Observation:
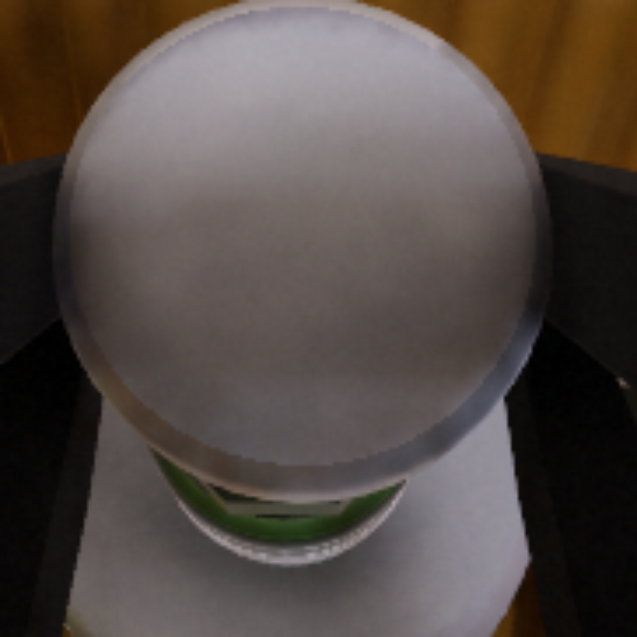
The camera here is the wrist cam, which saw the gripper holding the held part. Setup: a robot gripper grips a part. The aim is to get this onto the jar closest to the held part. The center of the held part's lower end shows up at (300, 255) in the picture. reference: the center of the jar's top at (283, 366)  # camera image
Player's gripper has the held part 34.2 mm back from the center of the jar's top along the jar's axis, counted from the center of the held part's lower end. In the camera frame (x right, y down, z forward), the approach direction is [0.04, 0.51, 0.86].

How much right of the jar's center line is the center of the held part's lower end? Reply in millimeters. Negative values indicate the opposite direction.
+1.8
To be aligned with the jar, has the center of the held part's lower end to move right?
No
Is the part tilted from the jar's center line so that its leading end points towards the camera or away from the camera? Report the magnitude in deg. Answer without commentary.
Away, 7 deg
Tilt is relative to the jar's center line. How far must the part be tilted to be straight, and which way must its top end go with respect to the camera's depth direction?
7 degrees, top end away from the camera
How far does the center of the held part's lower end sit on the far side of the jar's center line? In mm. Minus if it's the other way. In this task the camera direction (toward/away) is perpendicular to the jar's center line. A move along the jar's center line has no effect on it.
-2.4
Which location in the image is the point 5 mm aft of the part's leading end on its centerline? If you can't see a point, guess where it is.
(300, 236)
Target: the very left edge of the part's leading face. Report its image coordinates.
(67, 266)
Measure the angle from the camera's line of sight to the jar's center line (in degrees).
16 deg
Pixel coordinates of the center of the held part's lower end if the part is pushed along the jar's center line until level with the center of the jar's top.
(303, 390)
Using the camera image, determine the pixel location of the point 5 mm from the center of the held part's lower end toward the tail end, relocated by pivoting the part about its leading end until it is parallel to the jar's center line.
(299, 227)
